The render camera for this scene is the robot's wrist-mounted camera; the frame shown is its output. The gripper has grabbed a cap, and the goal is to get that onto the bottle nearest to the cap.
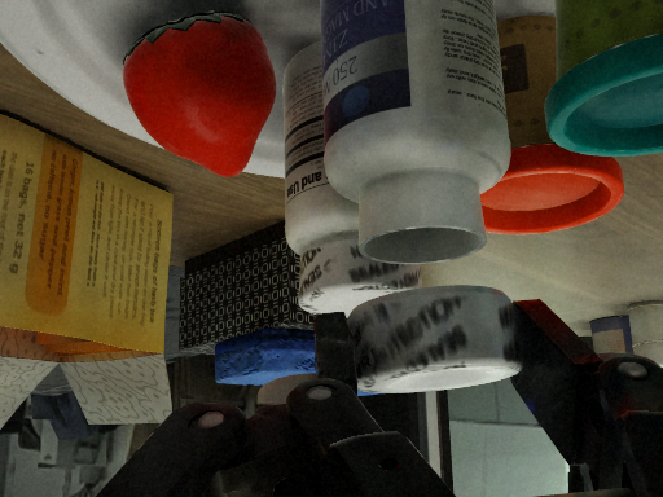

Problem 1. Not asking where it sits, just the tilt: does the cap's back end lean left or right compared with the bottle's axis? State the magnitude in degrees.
right, 4°

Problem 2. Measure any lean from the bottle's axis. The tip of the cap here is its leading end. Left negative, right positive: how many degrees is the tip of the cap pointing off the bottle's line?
-4°

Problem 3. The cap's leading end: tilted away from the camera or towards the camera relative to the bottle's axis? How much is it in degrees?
away, 1°

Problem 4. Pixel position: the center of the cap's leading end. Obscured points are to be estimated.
(427, 305)

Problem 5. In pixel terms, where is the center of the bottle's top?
(421, 247)

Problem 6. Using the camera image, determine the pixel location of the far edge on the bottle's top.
(422, 264)

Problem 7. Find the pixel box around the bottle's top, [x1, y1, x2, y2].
[359, 226, 486, 264]

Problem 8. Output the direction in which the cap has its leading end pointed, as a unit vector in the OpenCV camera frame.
[-0.08, -0.95, 0.31]

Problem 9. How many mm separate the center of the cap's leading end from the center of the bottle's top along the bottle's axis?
15 mm

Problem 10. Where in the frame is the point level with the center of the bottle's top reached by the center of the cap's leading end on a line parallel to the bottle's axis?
(424, 246)

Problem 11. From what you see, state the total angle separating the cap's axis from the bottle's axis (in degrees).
4°
